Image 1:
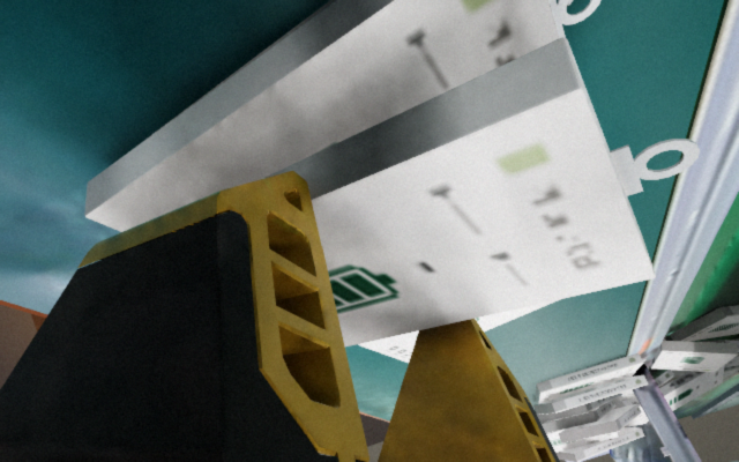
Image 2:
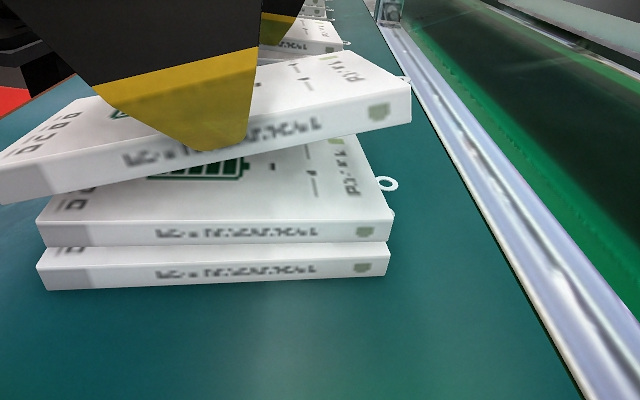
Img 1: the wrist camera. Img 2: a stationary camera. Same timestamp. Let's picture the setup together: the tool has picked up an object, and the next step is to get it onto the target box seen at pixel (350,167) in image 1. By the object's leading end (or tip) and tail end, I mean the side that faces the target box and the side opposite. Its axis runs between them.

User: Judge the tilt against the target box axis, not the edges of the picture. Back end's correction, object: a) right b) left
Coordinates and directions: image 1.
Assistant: a

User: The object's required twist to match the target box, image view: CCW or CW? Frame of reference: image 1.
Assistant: CW

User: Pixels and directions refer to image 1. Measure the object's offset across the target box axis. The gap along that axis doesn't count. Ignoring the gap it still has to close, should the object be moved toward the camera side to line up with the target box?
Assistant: Yes

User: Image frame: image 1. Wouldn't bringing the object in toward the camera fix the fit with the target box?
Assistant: Yes
